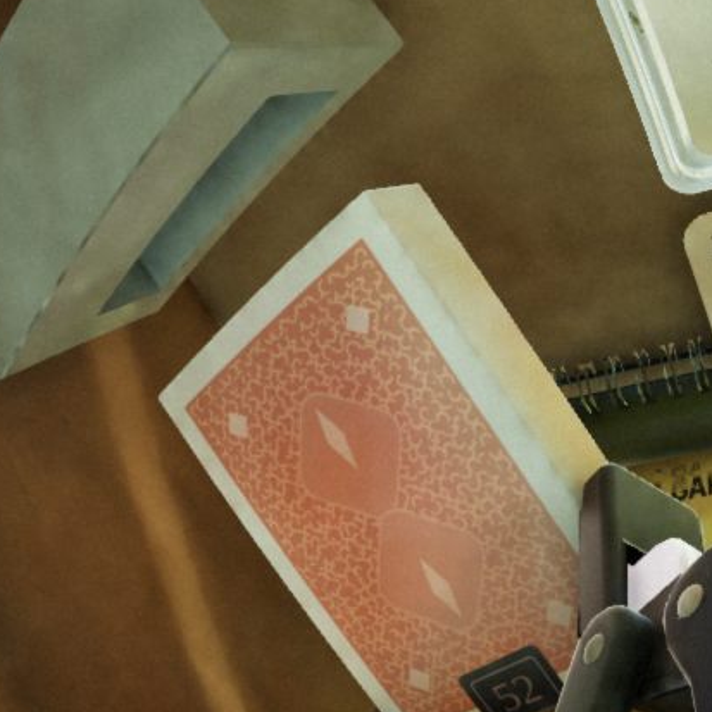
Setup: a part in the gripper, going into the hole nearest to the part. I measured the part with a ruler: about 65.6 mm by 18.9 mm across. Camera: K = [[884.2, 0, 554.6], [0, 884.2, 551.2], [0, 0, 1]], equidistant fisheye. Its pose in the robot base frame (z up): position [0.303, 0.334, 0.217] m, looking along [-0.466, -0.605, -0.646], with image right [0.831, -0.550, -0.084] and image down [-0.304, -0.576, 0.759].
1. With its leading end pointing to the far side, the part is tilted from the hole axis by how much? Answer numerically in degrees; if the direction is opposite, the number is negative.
1
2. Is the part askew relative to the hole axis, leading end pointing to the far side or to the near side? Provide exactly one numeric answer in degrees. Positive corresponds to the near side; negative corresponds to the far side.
-1
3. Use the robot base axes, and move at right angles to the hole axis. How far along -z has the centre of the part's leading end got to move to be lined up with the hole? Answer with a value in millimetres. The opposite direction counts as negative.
3.7
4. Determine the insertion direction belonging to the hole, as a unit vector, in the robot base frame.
[-0.13, 0.90, -0.42]
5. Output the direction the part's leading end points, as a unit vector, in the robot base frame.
[-0.13, 0.88, -0.45]
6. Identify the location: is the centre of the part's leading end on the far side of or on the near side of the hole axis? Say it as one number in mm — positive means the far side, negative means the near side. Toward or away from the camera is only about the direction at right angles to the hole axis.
-6.7
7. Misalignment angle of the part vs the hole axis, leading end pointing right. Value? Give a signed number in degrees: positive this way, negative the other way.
1
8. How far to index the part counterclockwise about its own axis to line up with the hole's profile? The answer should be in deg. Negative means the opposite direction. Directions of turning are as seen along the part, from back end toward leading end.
3
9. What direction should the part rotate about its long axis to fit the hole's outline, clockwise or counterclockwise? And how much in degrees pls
Counterclockwise, 3°
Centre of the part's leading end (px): [275, 293]
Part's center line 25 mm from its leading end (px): [348, 401]
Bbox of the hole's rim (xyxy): [93, 90, 339, 317]
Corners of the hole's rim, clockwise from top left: [269, 96], [339, 90], [160, 291], [93, 317]
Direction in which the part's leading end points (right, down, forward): [-0.55, -0.81, -0.19]
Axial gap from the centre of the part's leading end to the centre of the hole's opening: 24.7 mm
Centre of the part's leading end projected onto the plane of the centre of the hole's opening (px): [205, 193]
